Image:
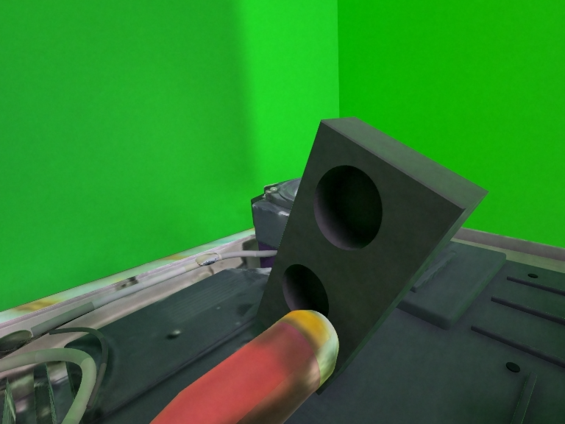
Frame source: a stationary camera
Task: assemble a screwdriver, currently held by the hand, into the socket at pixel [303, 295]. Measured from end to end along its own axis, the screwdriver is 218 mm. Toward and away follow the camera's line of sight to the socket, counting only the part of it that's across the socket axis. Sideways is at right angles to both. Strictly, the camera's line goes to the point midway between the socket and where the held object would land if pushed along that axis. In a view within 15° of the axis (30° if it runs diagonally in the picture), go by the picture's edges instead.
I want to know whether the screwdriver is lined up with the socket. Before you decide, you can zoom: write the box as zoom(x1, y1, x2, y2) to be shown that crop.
zoom(180, 124, 480, 424)
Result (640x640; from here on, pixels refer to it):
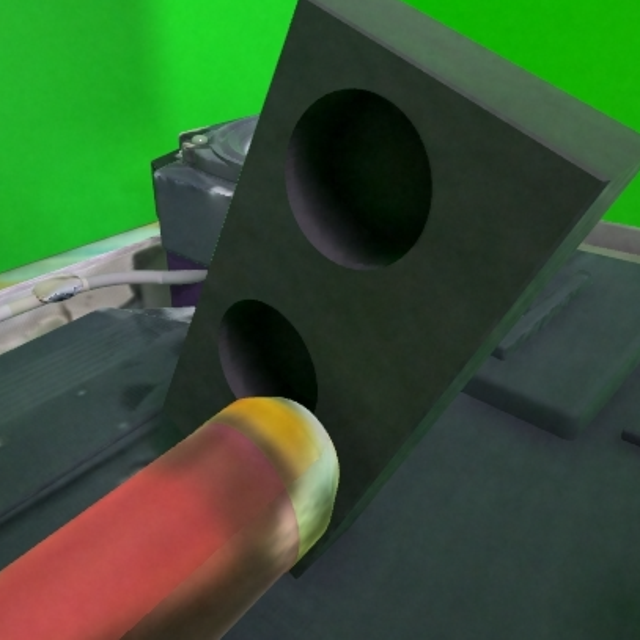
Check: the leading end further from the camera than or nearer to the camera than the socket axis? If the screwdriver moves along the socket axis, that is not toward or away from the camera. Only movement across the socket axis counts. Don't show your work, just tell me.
nearer
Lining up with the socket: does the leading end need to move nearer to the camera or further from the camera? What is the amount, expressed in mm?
7.9 mm further
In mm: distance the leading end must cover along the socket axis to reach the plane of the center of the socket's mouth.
9.4 mm
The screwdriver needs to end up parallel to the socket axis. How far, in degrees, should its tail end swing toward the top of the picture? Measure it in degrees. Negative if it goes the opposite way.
+1
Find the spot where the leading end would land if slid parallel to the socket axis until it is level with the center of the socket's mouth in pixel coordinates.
(327,423)
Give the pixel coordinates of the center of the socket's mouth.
(263,366)
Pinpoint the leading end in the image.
(298,447)
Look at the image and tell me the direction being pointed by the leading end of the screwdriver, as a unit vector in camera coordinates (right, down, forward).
[0.73, -0.27, 0.63]
